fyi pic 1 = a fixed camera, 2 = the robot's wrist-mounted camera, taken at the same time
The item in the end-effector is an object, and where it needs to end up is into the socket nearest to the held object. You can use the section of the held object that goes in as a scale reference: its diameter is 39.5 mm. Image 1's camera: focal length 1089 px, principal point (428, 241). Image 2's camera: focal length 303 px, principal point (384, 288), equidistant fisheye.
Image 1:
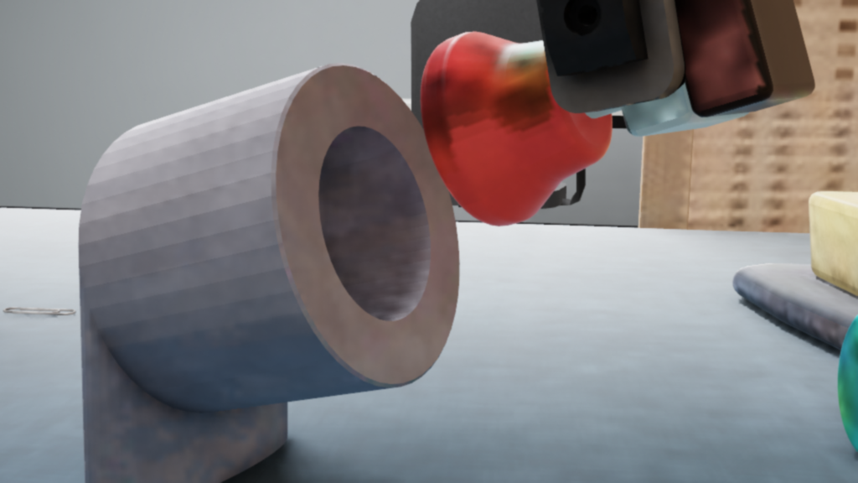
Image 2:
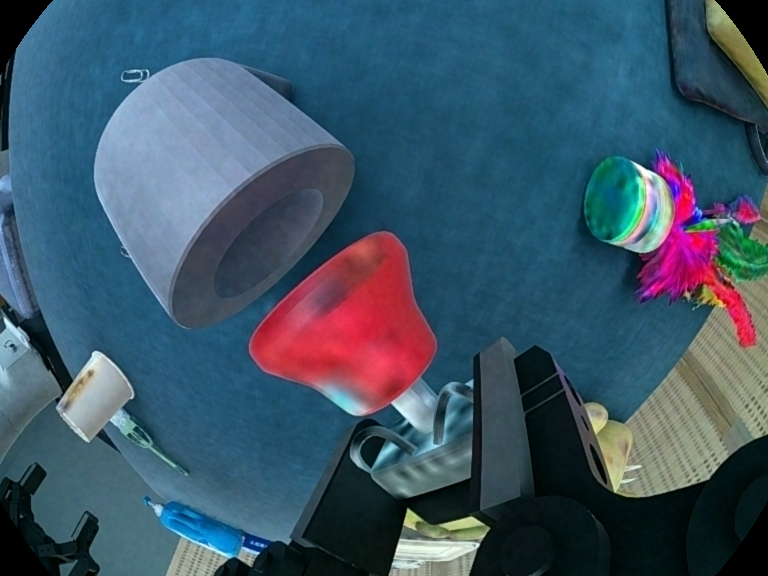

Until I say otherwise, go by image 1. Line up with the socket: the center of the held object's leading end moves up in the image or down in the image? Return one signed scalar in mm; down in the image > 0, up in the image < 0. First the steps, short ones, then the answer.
Leading end at (474, 134), socket at (378, 222)
Gap along the axis ≈ 20.7 mm
Pushed straight in, it lands at (389, 156)
Its miss has a component of 62.2 px up in the image
Scale that way ≈ 4.78 px/mm
Offset = 62.2 / 4.78 = 13.0 mm
Answer: 13.0

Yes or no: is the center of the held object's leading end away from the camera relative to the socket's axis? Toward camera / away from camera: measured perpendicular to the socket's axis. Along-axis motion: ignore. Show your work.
Image 1: leading end at (474, 134), socket at (378, 222)
Image 2: leading end at (317, 289), socket at (271, 246)
Let g be the gap along the axis, d the offset away from image 1's camera, and s the offset downward in image 1
s ≈ -13.0 mm
In image 1 it looks 22.9 mm out along the axis: 0.85 g + 0.53 d + 0.02 s = 22.9
In image 2 it looks -0.7 mm across the axis (down is positive): -0.8 d - 0.6 s = -0.7
Solving: g = 20.6 mm, d = 10.6 mm
Answer: yes

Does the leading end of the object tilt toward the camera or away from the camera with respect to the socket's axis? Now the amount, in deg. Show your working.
If it were straight, the object would be seen about 64° from end-on
It's seen about 60° from end-on
Its tail end leans 64 - 60 = 4° toward the camera, so its leading end points away from the camera
Answer: away, 4°
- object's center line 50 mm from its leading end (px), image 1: (704, 58)
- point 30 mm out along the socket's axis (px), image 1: (508, 193)
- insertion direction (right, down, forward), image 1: [-0.85, 0.18, 0.50]
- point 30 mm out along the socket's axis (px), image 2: (346, 322)
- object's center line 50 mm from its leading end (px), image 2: (461, 448)
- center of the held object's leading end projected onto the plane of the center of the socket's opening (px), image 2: (256, 225)
